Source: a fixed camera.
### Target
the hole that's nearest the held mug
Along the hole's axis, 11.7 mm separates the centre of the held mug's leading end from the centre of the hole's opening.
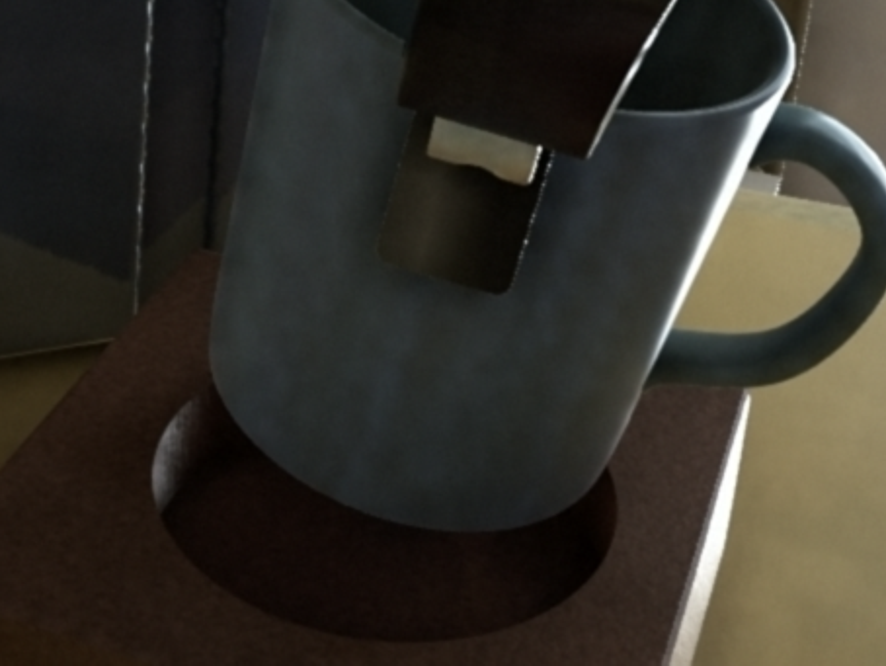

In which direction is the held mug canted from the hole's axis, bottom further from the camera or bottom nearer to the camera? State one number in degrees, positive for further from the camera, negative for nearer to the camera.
3.5
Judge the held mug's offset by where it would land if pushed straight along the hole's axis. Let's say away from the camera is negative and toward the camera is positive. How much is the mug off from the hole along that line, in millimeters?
-13.9 mm
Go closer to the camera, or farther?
Closer.
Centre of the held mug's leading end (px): (410, 382)
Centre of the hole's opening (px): (385, 477)
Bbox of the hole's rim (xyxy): [153, 346, 617, 640]
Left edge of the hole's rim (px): (154, 452)
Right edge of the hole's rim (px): (619, 503)
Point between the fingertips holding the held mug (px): (449, 244)
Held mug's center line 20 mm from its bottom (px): (437, 297)
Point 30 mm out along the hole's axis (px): (398, 338)
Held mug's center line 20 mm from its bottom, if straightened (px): (419, 290)
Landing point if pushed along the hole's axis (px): (405, 434)
